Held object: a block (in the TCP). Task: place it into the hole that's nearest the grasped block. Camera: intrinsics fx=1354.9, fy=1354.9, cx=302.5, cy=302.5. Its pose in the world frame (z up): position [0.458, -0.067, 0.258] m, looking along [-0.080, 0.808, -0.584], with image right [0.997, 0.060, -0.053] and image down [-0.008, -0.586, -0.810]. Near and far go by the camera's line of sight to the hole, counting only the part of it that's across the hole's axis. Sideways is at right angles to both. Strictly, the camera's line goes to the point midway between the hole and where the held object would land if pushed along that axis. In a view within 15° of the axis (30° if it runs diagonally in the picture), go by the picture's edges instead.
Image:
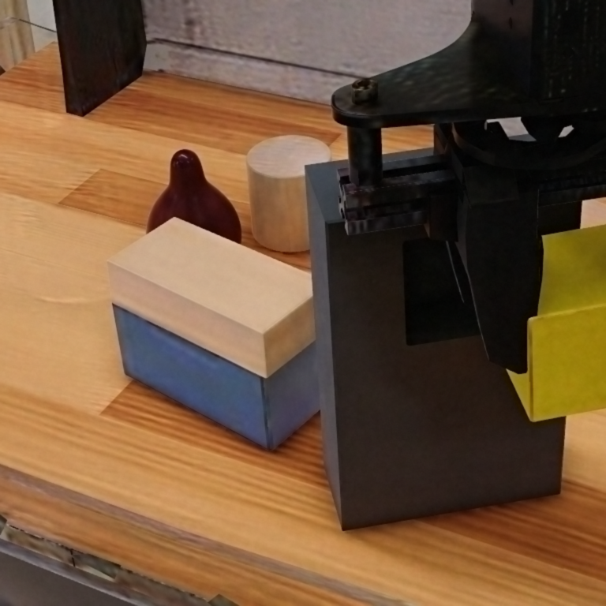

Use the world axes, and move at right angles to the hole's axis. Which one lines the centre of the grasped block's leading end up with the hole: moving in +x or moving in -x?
-x
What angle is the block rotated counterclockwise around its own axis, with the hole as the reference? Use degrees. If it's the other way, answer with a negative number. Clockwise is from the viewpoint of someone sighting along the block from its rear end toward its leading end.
+2
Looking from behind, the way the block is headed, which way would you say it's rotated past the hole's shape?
Counterclockwise.
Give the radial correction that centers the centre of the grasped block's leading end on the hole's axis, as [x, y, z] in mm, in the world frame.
[-18.9, -4.6, 0.3]
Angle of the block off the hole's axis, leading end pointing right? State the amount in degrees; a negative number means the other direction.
+1
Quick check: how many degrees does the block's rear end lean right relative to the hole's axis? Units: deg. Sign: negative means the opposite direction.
-1
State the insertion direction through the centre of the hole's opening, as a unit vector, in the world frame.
[-0.24, 0.97, 0.00]
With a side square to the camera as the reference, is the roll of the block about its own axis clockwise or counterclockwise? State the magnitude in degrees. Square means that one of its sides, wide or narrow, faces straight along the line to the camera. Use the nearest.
clockwise, 23°
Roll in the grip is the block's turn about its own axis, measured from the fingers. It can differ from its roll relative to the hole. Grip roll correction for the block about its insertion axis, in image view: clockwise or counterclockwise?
clockwise
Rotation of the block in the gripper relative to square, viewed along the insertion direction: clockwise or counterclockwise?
Counterclockwise
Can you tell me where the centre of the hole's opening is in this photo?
(463, 286)
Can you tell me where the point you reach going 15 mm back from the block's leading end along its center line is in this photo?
(569, 323)
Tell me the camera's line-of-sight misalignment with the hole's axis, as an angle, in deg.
38°
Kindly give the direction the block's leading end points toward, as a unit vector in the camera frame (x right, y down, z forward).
[-0.17, -0.58, 0.80]
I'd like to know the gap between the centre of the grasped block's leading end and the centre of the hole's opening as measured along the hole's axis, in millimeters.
4.2 mm
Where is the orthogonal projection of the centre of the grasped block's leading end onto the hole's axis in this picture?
(467, 296)
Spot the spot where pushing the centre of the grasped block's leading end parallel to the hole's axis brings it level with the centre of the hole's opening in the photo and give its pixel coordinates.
(543, 275)
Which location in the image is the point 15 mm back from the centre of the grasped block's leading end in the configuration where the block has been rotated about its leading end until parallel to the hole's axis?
(570, 322)
